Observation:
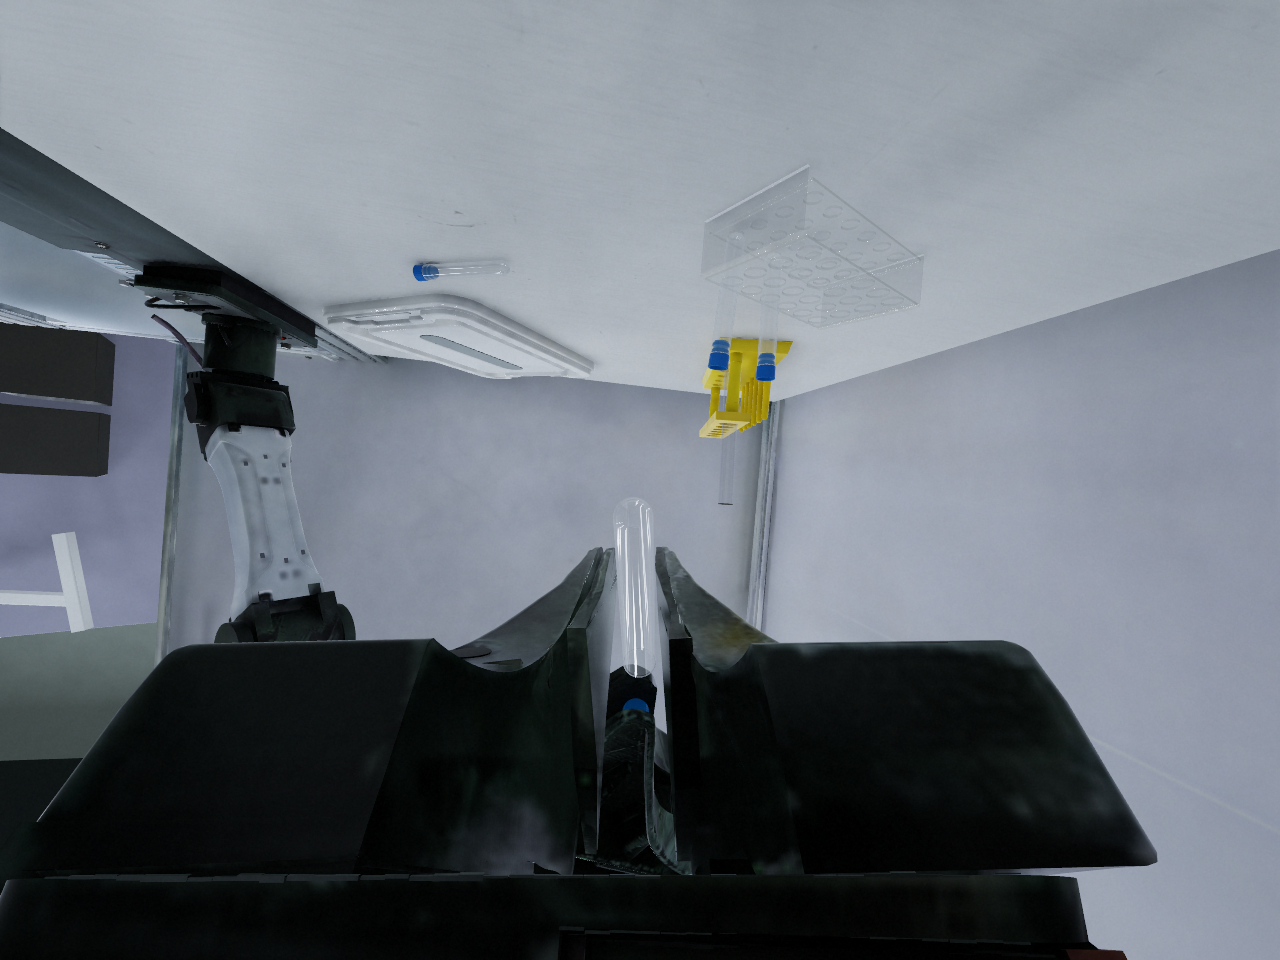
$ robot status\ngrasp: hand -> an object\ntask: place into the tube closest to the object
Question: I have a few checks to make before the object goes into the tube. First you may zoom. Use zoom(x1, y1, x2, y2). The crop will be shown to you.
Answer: zoom(570, 610, 700, 740)
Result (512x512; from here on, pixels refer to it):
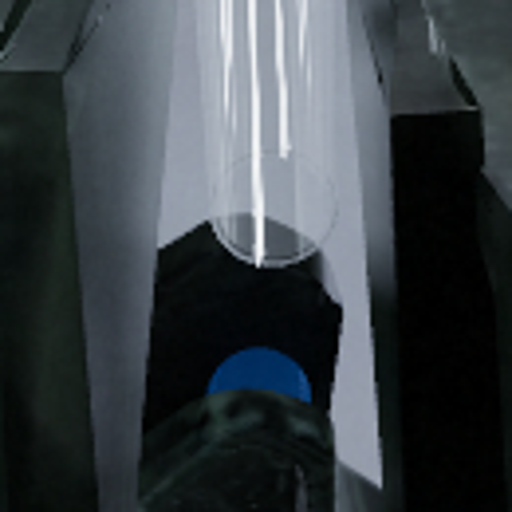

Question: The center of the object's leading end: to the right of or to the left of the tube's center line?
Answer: Left

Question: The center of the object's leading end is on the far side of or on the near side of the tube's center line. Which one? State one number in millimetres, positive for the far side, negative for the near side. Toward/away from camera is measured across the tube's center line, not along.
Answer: -0.2

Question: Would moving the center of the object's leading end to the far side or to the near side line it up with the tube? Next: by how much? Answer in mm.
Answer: 0.2 mm to the far side

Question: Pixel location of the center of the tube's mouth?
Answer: [273, 206]

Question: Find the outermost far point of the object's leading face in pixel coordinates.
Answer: [255, 340]

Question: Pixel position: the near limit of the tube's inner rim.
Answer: [276, 263]

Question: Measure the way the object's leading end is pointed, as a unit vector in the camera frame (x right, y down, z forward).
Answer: [-0.02, -0.81, -0.59]

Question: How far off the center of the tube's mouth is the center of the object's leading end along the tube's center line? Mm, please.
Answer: 33.3 mm

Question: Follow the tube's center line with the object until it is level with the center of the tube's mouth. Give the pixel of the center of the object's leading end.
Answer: [247, 209]

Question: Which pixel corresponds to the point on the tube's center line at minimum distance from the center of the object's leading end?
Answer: [281, 388]
